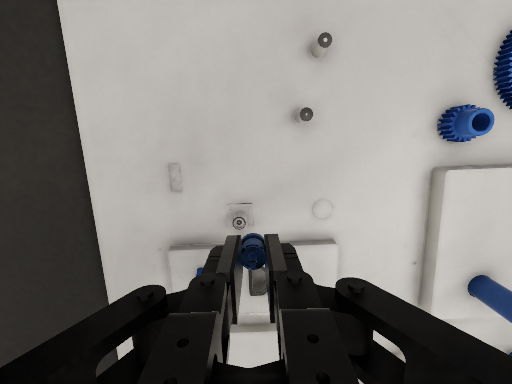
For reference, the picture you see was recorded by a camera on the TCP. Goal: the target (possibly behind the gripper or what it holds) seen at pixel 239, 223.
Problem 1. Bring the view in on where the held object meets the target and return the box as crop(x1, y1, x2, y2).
crop(210, 190, 310, 290)
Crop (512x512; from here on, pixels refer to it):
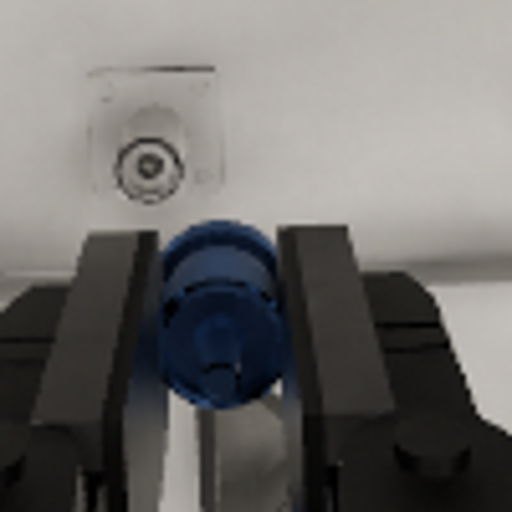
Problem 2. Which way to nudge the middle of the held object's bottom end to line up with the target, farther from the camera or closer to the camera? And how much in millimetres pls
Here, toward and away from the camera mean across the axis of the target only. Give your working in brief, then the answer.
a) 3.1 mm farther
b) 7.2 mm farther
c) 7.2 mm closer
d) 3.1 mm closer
Leading end at x=220, y=282, target at x=148, y=171
Gap along the axis ≈ 24.6 mm
Pushed straight on, it lands at x=221, y=202
Its miss has a component of 24.1 px farther from the camera
Scale that way ≈ 7.75 px/mm
Offset = 24.1 / 7.75 = 3.1 mm
Answer: d
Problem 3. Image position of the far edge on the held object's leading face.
x=214, y=346
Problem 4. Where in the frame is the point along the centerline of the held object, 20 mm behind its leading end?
x=219, y=371
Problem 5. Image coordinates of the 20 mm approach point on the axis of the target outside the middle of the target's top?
x=138, y=230
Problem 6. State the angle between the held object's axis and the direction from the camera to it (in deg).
23 deg
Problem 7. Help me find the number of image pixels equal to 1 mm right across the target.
8.2
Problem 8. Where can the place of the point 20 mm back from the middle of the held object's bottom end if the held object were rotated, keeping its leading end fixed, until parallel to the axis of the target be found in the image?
x=220, y=371
